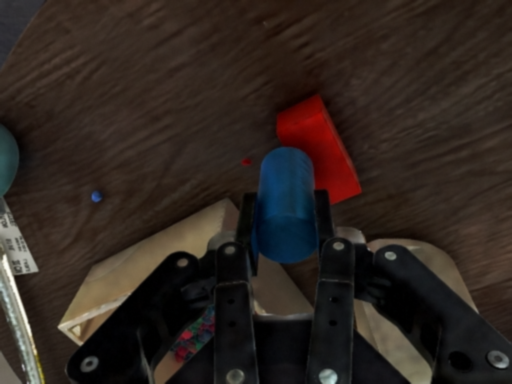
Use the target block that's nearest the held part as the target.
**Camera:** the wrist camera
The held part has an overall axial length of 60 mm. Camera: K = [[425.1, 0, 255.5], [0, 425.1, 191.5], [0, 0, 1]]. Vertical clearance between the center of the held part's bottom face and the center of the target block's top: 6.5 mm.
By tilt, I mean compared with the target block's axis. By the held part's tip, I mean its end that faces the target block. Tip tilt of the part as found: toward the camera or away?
As found, the tip is tilted 3° toward the camera.

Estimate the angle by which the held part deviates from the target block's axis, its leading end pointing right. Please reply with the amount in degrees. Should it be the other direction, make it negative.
0

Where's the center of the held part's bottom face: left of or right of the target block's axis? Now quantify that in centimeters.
left, 1.89 cm

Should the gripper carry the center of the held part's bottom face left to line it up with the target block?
no
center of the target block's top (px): (320, 164)
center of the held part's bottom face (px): (287, 169)
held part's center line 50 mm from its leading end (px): (286, 226)
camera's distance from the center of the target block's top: 24.7 cm
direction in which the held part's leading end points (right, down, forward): [0.07, -0.58, 0.81]
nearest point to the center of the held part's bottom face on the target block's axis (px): (321, 169)
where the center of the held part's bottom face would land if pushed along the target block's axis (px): (287, 163)
